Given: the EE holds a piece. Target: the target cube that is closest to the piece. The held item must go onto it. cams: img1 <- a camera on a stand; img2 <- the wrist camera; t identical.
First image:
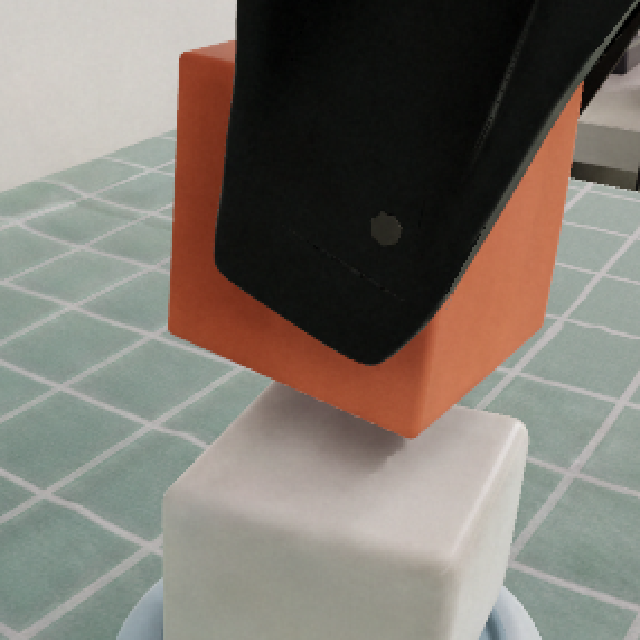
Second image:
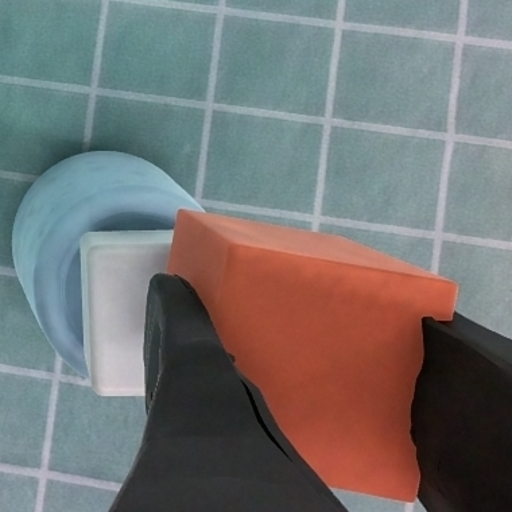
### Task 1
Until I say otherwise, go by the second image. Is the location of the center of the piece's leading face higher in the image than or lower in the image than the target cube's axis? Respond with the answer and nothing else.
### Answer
Higher
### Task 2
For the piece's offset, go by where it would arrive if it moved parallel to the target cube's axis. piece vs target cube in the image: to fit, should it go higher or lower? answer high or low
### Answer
low
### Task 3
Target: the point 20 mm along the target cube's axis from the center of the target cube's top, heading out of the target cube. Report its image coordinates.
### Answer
(186, 351)
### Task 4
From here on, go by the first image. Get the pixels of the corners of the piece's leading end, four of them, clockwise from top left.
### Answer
(163, 334), (324, 251), (544, 328), (412, 444)
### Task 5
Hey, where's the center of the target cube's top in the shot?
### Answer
(357, 452)
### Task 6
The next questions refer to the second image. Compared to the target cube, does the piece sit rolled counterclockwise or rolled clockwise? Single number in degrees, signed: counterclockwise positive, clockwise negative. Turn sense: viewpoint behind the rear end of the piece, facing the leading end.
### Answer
-12
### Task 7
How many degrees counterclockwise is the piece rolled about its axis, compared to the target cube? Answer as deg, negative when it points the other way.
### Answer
-12
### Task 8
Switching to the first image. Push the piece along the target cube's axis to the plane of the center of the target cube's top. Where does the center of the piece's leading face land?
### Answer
(359, 380)
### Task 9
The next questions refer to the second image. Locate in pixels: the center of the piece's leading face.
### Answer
(244, 302)
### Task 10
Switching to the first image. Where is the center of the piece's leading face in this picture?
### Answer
(362, 333)
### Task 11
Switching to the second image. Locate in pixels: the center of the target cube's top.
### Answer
(164, 321)
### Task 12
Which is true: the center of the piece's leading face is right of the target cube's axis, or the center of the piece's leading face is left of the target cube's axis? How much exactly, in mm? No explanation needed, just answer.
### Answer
15.4 mm right
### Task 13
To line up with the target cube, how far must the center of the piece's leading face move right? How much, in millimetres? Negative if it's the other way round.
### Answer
-15.4
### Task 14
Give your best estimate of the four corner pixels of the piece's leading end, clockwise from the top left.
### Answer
(177, 206), (342, 236), (311, 398), (148, 367)
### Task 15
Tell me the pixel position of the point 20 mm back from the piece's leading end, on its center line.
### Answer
(283, 338)
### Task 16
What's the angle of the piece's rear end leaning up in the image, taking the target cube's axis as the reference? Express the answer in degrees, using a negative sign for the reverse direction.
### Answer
-4
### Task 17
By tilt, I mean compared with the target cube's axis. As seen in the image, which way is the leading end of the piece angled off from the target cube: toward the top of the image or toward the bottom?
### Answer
top
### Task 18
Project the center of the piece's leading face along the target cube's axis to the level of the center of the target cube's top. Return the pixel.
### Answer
(234, 294)
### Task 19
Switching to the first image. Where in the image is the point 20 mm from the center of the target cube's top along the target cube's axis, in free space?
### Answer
(368, 291)
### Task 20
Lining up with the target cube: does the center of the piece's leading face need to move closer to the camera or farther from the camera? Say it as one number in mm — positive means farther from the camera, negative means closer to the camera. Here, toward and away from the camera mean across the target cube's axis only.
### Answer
-16.6
